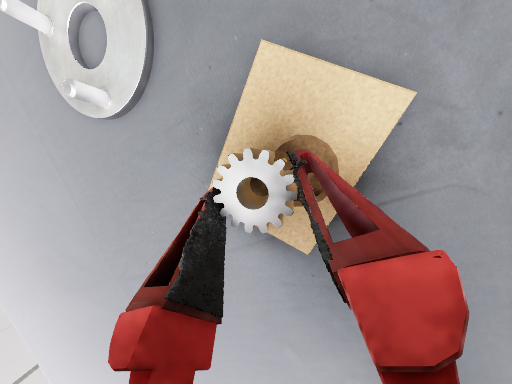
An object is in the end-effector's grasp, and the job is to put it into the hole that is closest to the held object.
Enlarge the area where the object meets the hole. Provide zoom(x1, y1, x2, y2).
zoom(160, 60, 400, 300)
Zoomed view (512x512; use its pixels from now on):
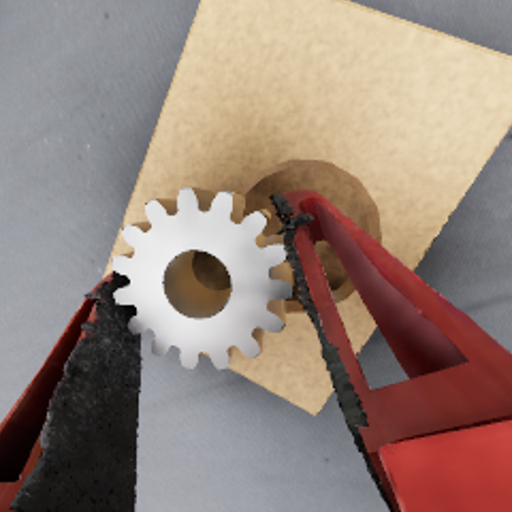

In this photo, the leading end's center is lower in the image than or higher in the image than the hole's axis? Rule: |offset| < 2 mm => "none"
Lower

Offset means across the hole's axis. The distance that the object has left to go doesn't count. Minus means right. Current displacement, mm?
22.4 mm

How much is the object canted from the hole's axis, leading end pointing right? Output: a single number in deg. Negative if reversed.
-2

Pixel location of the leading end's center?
[217, 265]

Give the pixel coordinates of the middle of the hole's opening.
[296, 239]

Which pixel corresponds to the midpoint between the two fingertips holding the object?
[206, 252]

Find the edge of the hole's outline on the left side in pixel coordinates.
[221, 238]

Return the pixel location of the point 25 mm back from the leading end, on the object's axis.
[196, 285]

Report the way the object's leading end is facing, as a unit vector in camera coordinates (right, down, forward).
[0.22, -0.23, 0.95]

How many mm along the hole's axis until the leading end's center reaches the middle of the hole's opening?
Unclear when looking along the axis: roughly 4 to 15 mm. A look from the side would help.

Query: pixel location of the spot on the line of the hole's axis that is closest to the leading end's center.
[296, 241]

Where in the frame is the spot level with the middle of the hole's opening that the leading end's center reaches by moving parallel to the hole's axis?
[222, 261]

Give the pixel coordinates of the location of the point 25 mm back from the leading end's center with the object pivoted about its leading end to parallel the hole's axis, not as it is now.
[192, 281]

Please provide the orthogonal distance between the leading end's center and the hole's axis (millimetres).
23.6 mm
